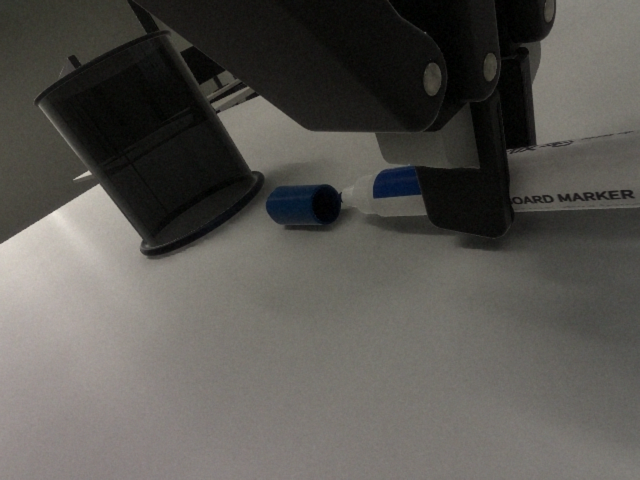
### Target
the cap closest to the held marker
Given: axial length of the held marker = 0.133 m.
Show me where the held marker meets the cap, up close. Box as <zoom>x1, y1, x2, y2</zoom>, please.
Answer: <zoom>280, 140, 400, 260</zoom>
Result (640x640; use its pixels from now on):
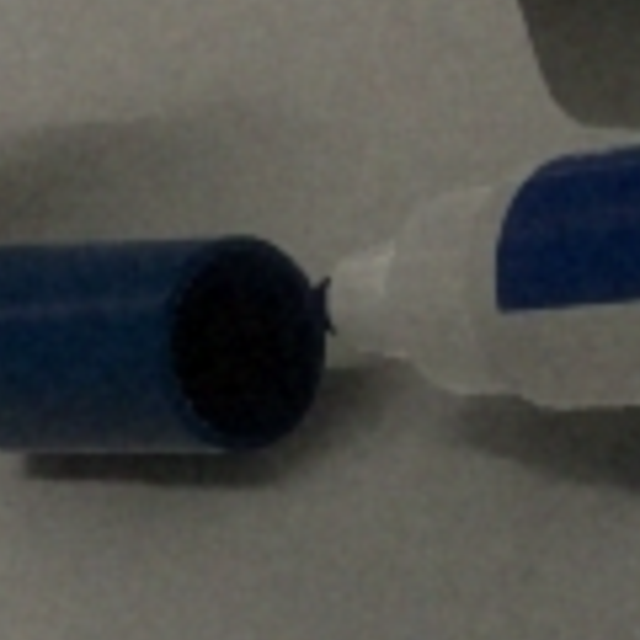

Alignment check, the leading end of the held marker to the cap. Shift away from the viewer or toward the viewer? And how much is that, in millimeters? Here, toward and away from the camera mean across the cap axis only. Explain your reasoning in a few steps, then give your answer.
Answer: Leading end at (310, 307), cap at (246, 344)
Gap along the axis ≈ 8.8 mm
Pushed straight in, it lands at (233, 310)
Its miss has a component of 12.0 px toward the viewer
Scale that way ≈ 10.51 px/mm
Offset = 12.0 / 10.51 = 1.1 mm
=> Away, 1.1 mm

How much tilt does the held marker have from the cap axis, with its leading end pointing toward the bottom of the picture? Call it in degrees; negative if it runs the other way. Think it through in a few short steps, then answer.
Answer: Leading end at (310, 307)
20 mm back along its center line: (507, 288)
If it were straight, that would be at (512, 299)
The difference has a component of 11.2 px toward the top of the picture
At about 15.68 px/mm, that's 11.2 / 15.68 = 0.7 mm
Its tail end leans asin(0.7 / 20) = 2° that way, so its leading end points toward the bottom of the picture
=> 2

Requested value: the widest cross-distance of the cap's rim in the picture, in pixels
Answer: 186 px

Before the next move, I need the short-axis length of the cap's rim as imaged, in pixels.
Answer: 144 px

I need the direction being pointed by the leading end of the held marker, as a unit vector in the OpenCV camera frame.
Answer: [-0.60, -0.02, 0.80]

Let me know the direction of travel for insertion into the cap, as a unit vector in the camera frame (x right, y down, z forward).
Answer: [-0.62, -0.05, 0.79]
